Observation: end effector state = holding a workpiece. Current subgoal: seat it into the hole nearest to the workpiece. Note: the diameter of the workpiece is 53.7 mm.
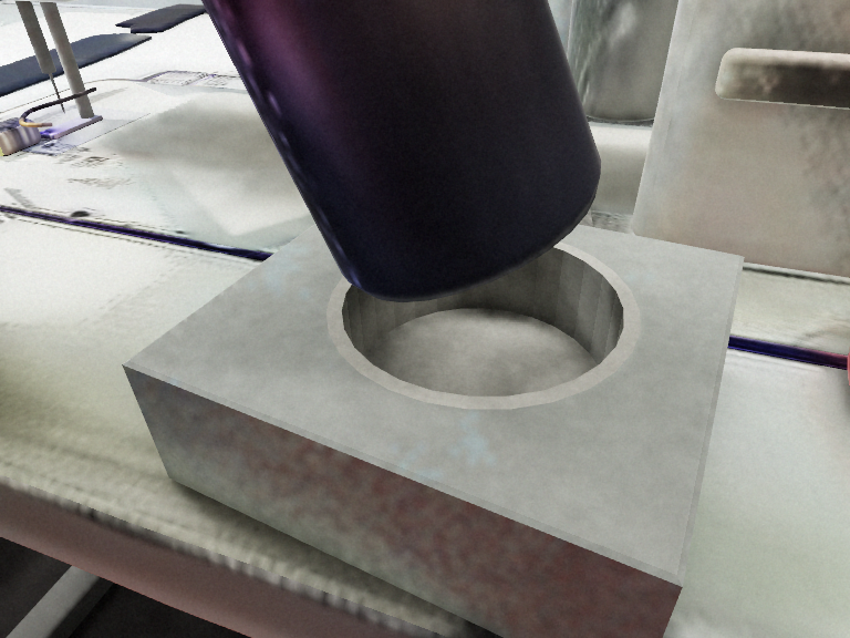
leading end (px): (470,224)
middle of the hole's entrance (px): (480,300)
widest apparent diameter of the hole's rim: 281 px
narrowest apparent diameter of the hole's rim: 162 px
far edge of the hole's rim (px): (481,234)
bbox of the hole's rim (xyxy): [342, 234, 623, 396]
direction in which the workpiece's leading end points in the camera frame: [0.40, 0.77, 0.49]
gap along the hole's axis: 17.9 mm
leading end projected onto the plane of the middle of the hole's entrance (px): (469,299)
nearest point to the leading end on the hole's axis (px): (482,226)
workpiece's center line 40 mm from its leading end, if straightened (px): (474,1)
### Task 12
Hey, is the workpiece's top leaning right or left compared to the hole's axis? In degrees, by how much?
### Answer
left, 22.3 degrees
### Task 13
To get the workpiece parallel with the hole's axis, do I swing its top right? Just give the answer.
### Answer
yes
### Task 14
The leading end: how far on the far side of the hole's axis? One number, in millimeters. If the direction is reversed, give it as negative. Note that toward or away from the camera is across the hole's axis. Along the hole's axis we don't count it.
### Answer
0.5
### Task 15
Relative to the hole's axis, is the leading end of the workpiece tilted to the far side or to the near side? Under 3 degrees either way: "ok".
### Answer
ok
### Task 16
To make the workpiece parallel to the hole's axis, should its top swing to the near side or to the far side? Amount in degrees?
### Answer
near side, 1.7 degrees
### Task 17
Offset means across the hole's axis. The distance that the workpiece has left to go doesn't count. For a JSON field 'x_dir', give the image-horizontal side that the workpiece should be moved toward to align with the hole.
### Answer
right
